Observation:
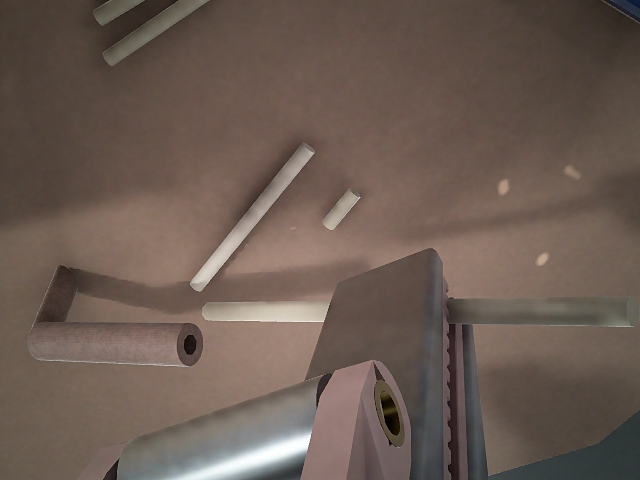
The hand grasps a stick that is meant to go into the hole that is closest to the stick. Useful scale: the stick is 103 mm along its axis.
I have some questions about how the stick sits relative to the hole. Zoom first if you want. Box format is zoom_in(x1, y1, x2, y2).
zoom_in(160, 200, 370, 410)
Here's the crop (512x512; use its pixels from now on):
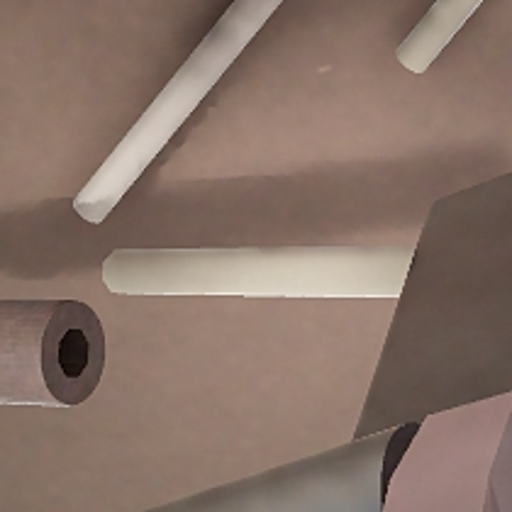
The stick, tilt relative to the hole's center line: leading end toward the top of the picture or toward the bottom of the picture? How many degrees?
1° up
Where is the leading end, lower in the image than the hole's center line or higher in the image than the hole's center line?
Higher
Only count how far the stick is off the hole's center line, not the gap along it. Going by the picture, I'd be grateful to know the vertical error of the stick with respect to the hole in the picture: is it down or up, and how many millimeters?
Up, 8.3 mm
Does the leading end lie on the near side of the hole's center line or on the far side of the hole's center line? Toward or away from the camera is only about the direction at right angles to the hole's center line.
Near side
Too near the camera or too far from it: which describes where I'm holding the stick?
Too near the camera.
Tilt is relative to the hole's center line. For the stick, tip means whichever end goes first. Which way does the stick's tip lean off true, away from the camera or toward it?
Away
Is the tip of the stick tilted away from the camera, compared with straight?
Yes
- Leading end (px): (120, 271)
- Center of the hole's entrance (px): (73, 352)
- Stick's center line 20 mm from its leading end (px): (247, 271)
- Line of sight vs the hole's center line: 52°
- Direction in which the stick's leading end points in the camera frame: [-0.69, 0.07, 0.72]
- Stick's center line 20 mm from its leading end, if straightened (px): (290, 271)
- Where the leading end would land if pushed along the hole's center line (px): (41, 271)
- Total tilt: 18°
